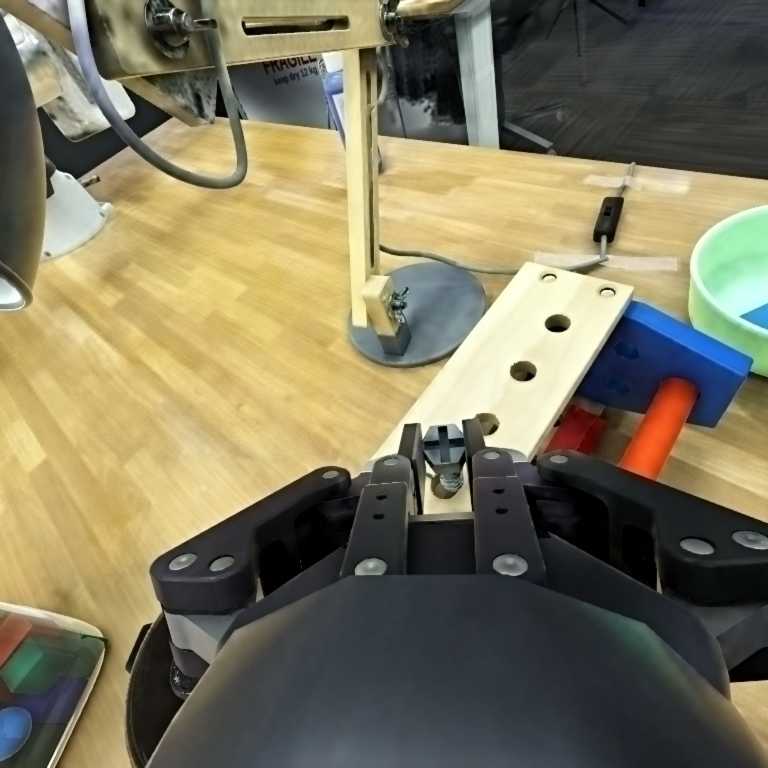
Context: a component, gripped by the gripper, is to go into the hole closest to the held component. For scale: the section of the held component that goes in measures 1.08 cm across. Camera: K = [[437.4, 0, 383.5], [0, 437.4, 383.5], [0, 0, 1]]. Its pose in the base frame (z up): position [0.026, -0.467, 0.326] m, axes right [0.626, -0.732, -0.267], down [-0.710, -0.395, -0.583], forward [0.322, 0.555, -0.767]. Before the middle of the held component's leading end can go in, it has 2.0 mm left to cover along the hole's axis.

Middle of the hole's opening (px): (444, 484)
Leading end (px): (453, 484)
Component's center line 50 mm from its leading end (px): (444, 445)
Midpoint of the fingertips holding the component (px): (443, 445)
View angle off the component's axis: 18°
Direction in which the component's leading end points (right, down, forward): [0.20, 0.51, 0.84]
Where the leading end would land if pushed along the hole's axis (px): (453, 486)

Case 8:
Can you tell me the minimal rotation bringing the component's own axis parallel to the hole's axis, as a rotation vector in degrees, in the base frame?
[-7, 2, 0]

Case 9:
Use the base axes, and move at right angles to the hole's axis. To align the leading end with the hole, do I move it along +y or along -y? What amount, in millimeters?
+y, 4 mm

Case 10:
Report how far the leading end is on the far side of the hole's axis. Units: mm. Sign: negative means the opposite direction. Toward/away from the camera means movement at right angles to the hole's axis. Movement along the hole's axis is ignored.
-2

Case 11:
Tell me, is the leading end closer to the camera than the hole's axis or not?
Yes

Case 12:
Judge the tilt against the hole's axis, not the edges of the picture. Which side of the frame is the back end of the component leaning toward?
Right

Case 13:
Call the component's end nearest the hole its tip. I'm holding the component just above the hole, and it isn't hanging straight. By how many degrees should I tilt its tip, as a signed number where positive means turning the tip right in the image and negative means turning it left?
2°

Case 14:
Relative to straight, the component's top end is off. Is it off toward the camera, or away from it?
toward

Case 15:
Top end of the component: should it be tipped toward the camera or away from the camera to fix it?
away

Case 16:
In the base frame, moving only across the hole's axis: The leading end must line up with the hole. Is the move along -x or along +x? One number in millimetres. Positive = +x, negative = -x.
-2

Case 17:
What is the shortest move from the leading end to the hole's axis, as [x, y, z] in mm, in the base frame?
[-1.8, 4.3, 0.0]

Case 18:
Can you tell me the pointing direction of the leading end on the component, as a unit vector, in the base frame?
[0.04, 0.11, -0.99]
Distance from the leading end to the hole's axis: 5 mm
